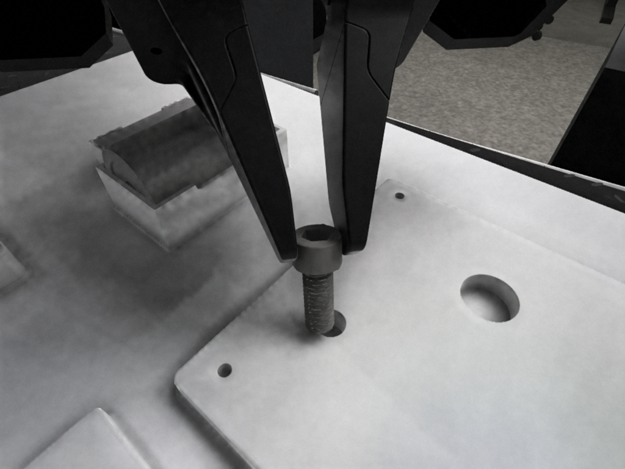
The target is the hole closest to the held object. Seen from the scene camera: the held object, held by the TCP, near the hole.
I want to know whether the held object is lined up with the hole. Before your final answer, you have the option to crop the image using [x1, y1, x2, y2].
[260, 220, 420, 380]
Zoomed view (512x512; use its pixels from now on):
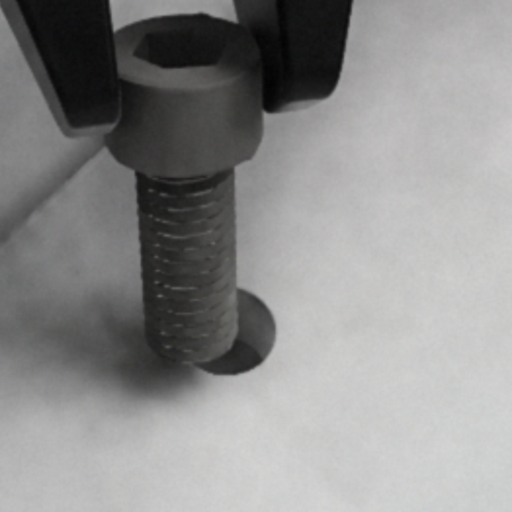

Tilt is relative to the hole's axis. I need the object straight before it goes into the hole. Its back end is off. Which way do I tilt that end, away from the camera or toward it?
Toward the camera.

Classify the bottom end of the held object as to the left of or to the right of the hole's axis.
left

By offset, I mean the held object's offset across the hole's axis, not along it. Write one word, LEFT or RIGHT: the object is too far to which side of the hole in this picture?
LEFT

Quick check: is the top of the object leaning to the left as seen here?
Yes.

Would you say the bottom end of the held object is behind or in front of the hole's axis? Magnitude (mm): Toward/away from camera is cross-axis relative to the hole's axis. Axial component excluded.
in front, 3 mm

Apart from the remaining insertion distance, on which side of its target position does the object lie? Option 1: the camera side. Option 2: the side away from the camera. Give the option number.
1
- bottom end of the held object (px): x=191, y=335
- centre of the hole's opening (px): x=225, y=329
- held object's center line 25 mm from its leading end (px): x=181, y=85
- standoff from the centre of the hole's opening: 3 mm
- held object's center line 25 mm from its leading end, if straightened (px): x=194, y=159
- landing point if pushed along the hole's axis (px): x=191, y=353
